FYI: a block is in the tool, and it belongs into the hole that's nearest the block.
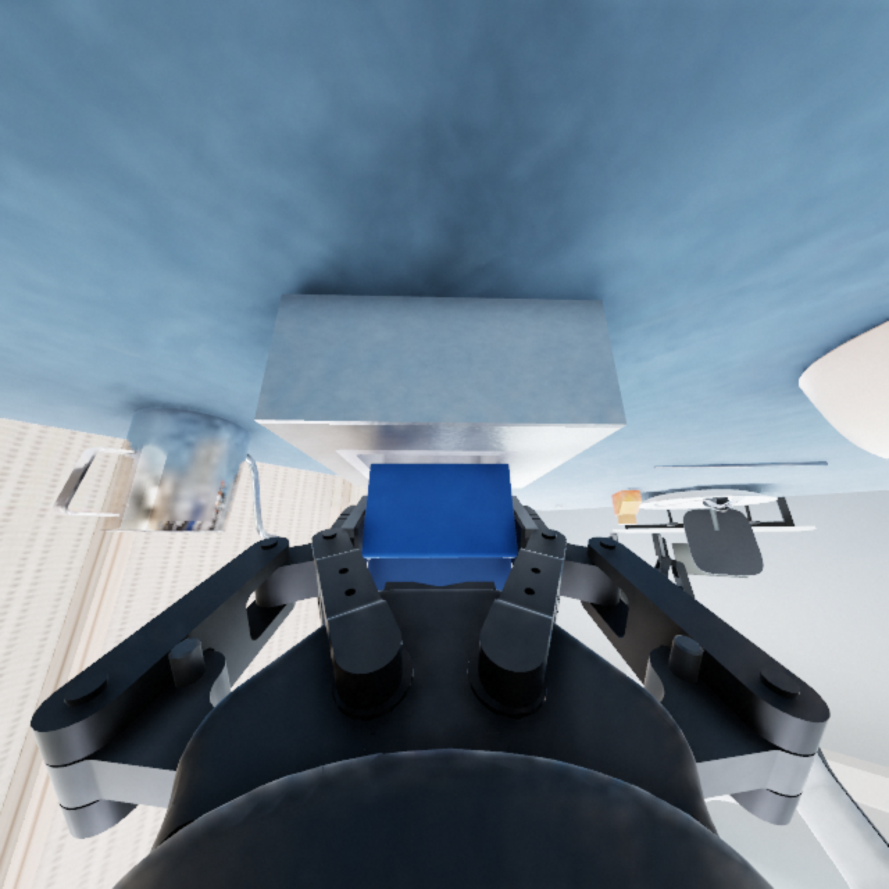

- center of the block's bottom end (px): (439, 482)
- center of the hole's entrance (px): (430, 471)
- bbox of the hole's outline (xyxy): [355, 454, 501, 482]
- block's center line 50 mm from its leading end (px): (439, 583)
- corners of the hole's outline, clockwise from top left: (355, 454), (501, 455), (481, 482), (381, 481)
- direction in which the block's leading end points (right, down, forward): [-0.01, -0.92, 0.40]
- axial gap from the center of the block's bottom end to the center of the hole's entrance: 5.5 mm
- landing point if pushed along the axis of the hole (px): (439, 472)
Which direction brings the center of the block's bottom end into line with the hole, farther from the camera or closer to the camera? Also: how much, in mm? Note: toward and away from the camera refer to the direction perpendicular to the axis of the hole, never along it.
Can't tell exactly from this view: somewhere between 15.0 mm closer and 1.0 mm closer. I'd look again from closer, or from another side.
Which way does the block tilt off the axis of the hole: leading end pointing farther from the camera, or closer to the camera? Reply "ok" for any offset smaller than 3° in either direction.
farther
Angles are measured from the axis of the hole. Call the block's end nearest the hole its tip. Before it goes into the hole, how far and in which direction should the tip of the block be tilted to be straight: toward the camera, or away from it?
5° toward the camera
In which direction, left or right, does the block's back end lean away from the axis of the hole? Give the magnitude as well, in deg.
0°
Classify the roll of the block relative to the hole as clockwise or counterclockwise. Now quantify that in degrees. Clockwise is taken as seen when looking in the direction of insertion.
0°
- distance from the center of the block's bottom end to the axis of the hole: 6.3 mm
